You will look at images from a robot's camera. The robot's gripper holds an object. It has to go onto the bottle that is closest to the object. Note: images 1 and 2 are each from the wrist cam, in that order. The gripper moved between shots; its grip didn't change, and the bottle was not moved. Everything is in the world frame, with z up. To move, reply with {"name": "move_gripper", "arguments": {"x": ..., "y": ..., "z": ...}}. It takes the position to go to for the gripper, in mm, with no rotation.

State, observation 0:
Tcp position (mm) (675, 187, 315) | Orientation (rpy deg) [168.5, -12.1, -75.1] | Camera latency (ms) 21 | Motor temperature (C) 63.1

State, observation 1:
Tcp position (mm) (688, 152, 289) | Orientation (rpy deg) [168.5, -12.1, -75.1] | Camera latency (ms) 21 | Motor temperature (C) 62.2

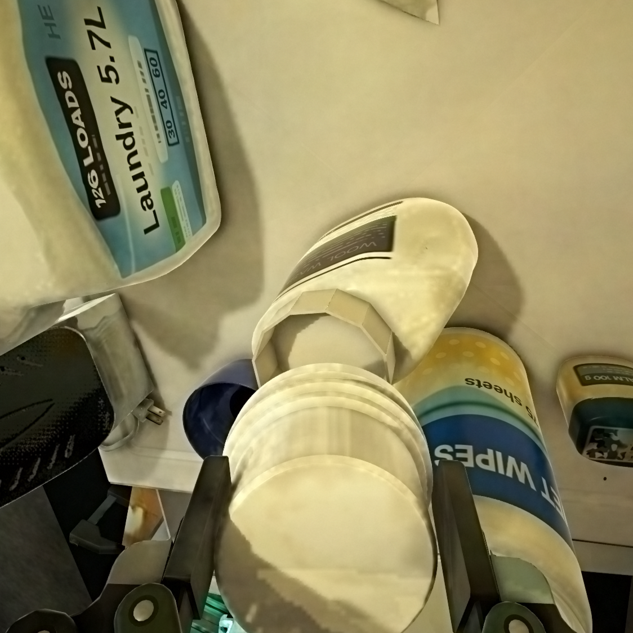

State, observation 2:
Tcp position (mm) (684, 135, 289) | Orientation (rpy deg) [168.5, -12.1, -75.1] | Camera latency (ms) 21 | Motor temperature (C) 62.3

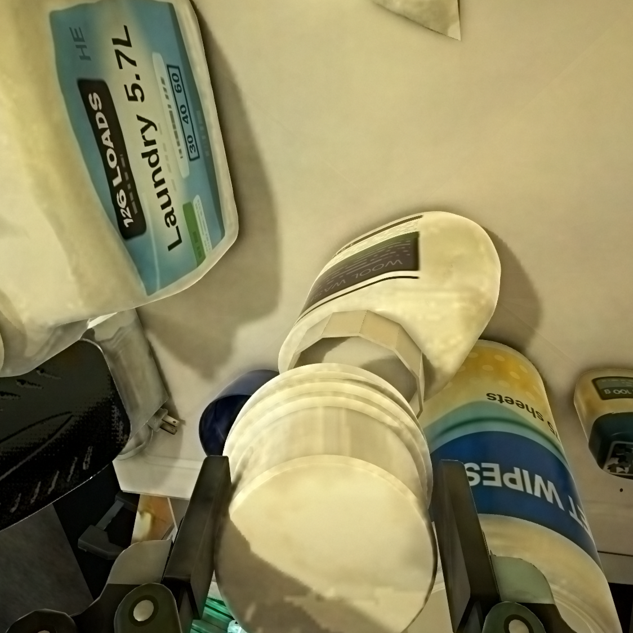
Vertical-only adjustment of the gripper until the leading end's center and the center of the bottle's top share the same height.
{"name": "move_gripper", "arguments": {"x": 684, "y": 135, "z": 249}}
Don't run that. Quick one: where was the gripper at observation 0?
(675, 187, 315)
